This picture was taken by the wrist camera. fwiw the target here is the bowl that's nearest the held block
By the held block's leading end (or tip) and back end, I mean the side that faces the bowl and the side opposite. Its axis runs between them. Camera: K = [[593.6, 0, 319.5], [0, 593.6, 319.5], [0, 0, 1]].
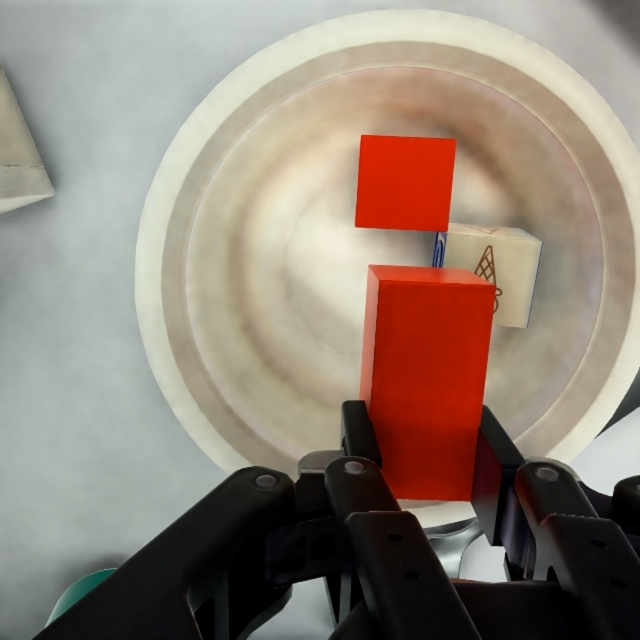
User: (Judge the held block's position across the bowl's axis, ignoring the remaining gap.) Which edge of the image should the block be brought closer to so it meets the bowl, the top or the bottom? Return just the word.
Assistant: top
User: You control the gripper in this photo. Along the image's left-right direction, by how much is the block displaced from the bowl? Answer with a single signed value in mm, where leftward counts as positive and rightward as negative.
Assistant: -3 mm
